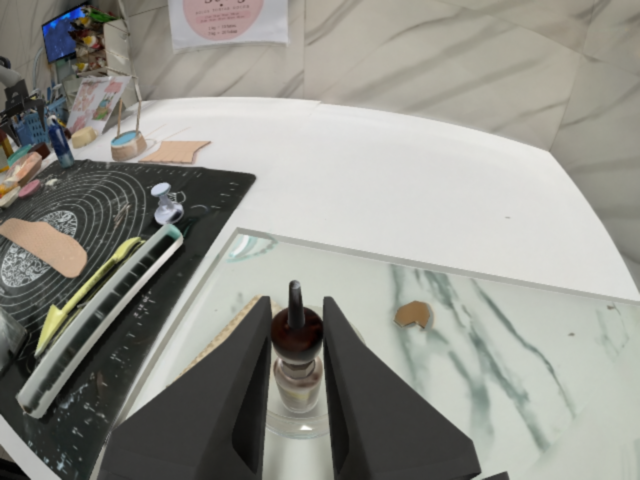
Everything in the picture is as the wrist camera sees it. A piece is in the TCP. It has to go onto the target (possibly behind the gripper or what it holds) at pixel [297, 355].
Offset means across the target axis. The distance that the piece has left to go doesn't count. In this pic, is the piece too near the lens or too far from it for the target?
Too near

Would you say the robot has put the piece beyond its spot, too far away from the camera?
No

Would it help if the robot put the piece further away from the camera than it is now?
Yes
